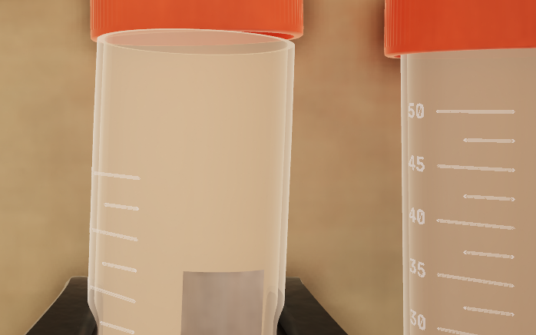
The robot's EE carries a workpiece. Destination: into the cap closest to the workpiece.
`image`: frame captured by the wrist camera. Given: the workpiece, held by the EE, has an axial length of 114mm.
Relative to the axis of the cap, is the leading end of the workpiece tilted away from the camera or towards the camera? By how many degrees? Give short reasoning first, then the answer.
If it were straight, the workpiece would be seen about 86° from end-on
It's seen about 83° from end-on
Its tail end leans 86 - 83 = 3° towards the camera, so its leading end points away from the camera
=> Away, 3°

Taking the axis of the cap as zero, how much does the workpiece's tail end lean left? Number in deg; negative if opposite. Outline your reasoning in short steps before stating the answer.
Leading end at [195, 43]
30 mm back along its center line: [187, 241]
If it were straight, that would be at [197, 239]
The difference has a component of 10.3 px left
At about 6.58 px/mm, that's 10.3 / 6.58 = 1.6 mm
Its tail end leans asin(1.6 / 30) = 3° that way, so its leading end points right
=> 3

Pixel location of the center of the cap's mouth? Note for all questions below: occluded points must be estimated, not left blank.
[195, 39]

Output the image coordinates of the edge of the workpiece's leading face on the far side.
[195, 54]

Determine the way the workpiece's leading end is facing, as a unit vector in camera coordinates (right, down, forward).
[0.04, -1.00, 0.03]

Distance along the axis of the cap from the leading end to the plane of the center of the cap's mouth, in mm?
1.3 mm

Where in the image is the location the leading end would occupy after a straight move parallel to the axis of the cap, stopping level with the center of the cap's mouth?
[195, 34]
